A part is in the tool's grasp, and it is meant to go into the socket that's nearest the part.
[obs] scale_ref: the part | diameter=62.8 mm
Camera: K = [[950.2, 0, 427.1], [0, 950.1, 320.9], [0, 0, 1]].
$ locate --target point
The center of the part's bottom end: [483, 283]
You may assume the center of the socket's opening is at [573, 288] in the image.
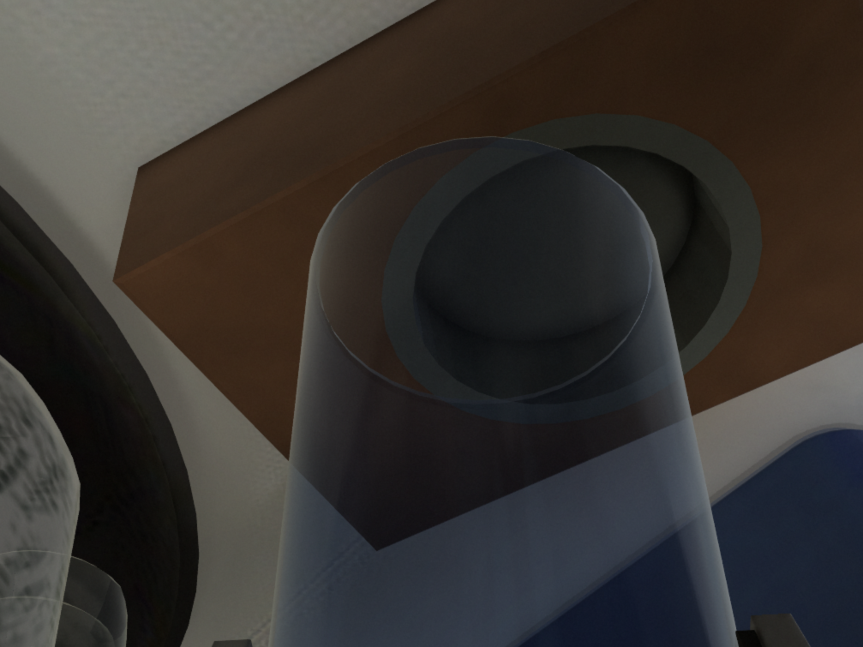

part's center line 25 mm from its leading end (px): [487, 380]
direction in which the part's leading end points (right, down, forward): [0.01, -0.66, 0.75]
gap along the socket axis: 9 mm
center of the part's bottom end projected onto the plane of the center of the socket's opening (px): [475, 254]
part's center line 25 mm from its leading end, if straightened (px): [508, 375]
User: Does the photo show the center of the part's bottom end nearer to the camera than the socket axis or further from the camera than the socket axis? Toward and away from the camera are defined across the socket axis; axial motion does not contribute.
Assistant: nearer
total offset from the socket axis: 22 mm
